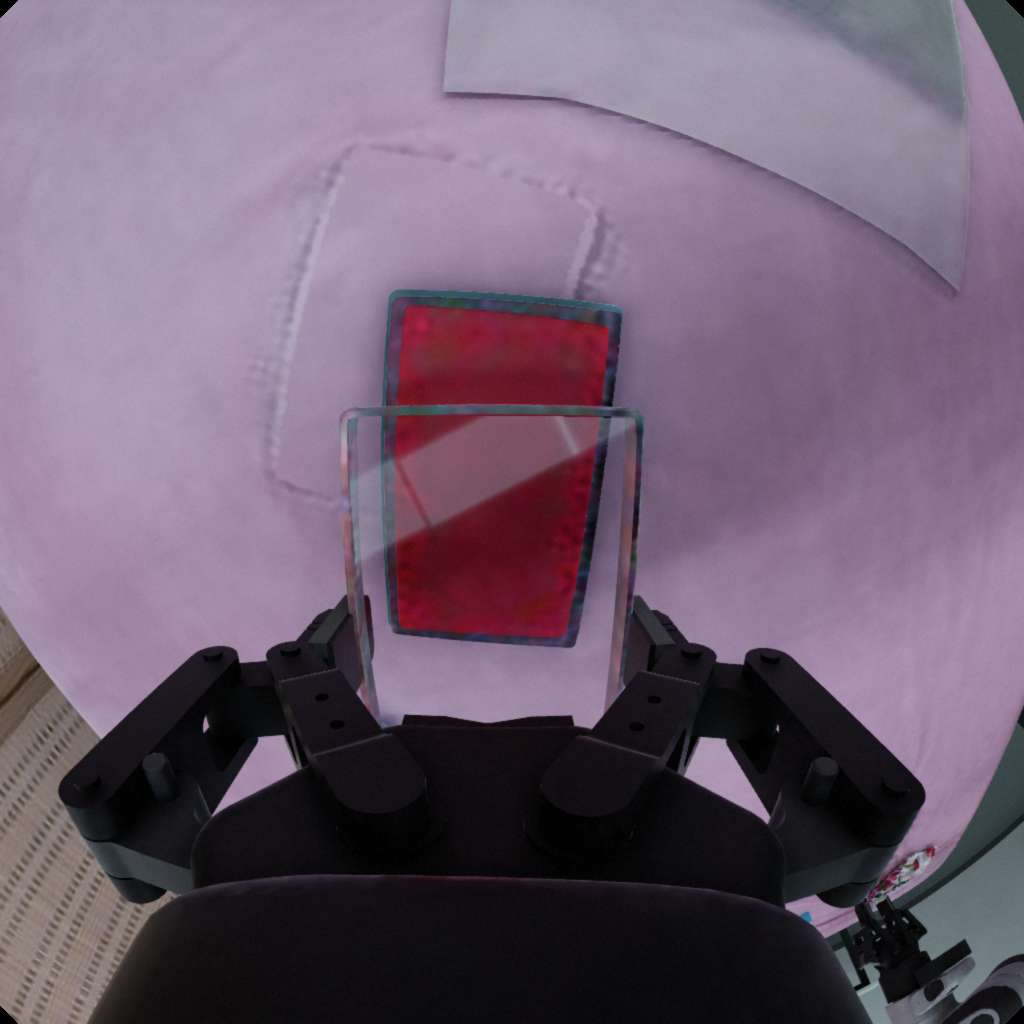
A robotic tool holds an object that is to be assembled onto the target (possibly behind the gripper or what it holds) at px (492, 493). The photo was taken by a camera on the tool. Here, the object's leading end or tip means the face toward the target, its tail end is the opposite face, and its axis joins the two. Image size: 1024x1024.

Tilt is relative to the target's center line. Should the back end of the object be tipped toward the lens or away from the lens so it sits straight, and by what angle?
Away from the lens, 8°
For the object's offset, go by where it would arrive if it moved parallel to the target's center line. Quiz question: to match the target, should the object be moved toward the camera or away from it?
Toward it
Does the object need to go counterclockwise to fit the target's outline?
No
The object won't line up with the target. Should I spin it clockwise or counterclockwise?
Spin it 4° clockwise.
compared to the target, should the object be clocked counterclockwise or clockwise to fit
clockwise
